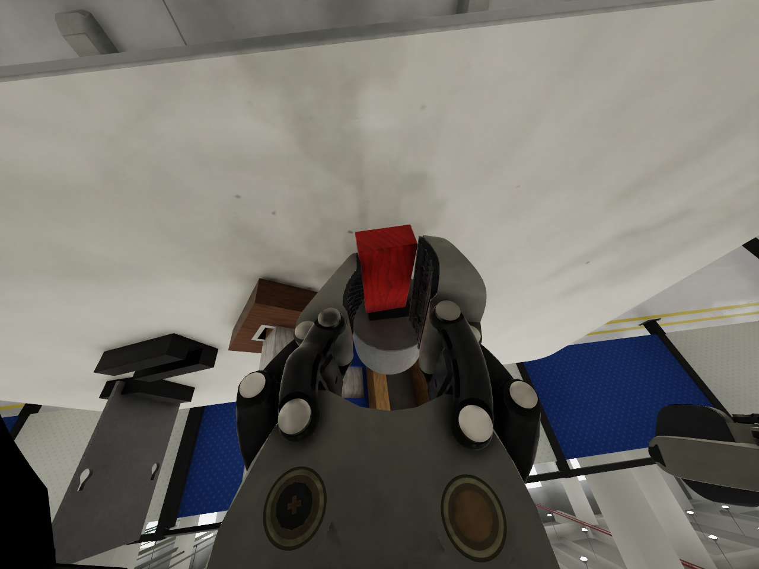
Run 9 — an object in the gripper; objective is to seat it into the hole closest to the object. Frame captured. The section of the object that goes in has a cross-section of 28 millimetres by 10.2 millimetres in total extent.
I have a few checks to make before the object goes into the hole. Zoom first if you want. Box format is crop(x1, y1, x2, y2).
crop(310, 210, 450, 350)
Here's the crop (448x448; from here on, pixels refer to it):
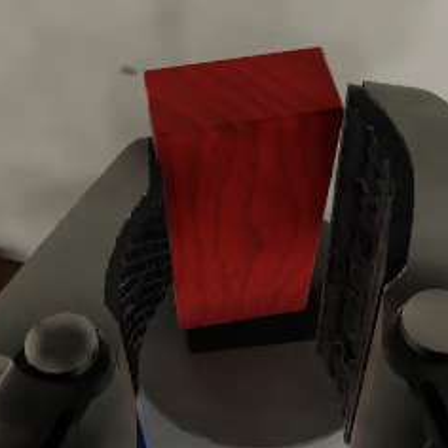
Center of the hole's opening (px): [258, 314]
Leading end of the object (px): [241, 310]
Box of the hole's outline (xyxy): [180, 276, 339, 354]
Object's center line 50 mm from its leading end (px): [241, 165]
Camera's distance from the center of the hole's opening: 17.4 cm
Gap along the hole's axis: 2.0 mm
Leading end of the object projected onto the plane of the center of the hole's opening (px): [241, 315]

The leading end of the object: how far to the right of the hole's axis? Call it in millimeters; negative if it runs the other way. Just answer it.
-3.8

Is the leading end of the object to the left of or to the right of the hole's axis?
Left

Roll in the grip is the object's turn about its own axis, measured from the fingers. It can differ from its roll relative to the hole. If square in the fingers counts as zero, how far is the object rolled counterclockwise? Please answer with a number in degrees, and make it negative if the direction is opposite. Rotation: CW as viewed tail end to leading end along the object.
+12

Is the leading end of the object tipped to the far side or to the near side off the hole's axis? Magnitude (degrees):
Near side, 1°

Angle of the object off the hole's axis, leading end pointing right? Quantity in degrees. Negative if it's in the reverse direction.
+1

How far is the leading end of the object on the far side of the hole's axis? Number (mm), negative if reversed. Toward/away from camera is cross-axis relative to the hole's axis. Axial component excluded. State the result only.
-0.5

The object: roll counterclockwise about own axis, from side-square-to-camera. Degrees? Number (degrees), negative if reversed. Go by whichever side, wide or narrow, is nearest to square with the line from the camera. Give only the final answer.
+11

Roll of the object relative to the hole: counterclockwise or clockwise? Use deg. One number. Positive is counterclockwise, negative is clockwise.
+3
